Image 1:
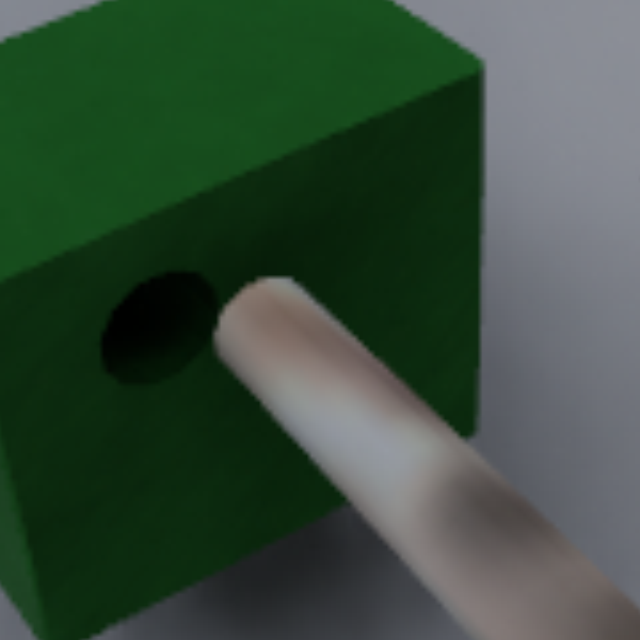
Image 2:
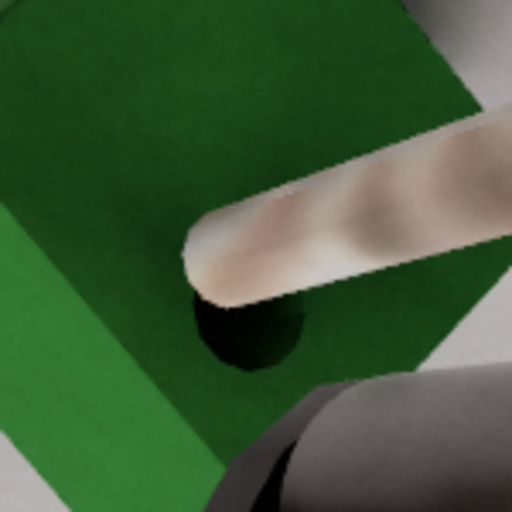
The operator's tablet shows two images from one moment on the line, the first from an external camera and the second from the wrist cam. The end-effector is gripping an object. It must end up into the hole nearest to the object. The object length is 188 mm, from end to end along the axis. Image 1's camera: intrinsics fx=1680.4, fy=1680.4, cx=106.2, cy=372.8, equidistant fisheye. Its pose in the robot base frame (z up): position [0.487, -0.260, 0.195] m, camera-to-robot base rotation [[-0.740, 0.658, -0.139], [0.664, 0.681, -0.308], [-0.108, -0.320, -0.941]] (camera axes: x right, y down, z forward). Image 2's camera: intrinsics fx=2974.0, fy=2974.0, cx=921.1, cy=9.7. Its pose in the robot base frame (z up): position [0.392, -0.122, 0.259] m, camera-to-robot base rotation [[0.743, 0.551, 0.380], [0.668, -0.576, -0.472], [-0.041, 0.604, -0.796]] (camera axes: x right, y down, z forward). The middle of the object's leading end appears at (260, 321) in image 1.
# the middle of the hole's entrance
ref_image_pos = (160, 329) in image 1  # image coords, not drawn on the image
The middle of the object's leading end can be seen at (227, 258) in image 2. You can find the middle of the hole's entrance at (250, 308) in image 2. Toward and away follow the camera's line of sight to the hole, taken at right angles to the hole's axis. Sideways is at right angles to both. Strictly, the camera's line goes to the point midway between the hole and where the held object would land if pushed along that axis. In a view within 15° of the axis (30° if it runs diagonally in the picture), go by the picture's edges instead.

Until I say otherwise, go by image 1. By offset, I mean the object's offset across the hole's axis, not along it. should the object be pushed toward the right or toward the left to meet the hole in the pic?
toward the left
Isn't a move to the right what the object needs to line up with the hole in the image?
No
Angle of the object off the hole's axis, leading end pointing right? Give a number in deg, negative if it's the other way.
+1
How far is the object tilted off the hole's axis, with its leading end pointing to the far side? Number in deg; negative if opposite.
-1
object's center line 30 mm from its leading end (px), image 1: (494, 561)
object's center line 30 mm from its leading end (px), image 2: (420, 197)
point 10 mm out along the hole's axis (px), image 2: (307, 292)
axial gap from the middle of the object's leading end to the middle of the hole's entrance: 5.8 mm
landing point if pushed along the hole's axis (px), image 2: (195, 268)
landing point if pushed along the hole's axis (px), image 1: (221, 284)
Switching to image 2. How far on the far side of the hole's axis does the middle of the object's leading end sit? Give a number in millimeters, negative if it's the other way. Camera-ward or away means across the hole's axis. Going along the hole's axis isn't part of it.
-4.1
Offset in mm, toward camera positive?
4.1 mm
